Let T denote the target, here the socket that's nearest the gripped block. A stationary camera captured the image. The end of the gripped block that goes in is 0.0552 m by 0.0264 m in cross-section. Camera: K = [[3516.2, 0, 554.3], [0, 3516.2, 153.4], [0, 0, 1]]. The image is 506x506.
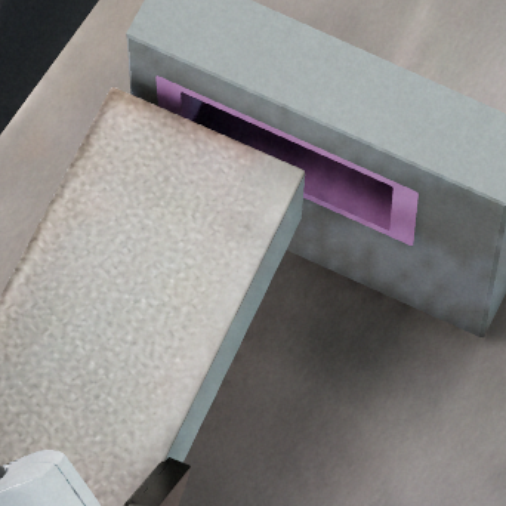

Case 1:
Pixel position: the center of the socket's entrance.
[286, 162]

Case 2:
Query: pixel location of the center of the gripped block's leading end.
[208, 151]

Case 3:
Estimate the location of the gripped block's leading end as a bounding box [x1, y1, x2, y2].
[111, 84, 307, 217]

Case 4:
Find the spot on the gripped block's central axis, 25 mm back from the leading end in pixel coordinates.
[164, 230]

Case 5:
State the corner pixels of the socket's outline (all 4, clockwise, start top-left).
[180, 91], [394, 187], [389, 231], [182, 138]

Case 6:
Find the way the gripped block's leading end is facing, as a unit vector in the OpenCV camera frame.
[0.39, -0.79, 0.47]

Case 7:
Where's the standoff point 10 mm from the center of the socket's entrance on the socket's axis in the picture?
[269, 194]

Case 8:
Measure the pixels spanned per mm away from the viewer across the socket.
1.3

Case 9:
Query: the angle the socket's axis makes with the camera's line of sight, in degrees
70 degrees

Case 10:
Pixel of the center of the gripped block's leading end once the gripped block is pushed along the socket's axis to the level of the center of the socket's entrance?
[217, 134]

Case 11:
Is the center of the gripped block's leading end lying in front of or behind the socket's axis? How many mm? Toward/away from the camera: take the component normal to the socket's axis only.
Behind, 5.5 mm

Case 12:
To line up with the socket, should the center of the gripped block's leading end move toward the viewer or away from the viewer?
Toward

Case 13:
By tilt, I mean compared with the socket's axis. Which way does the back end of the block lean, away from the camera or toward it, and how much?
Toward the camera, 6 degrees.

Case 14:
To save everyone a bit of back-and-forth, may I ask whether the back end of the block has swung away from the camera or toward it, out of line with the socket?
Toward

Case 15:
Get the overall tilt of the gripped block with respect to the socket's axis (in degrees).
6 degrees
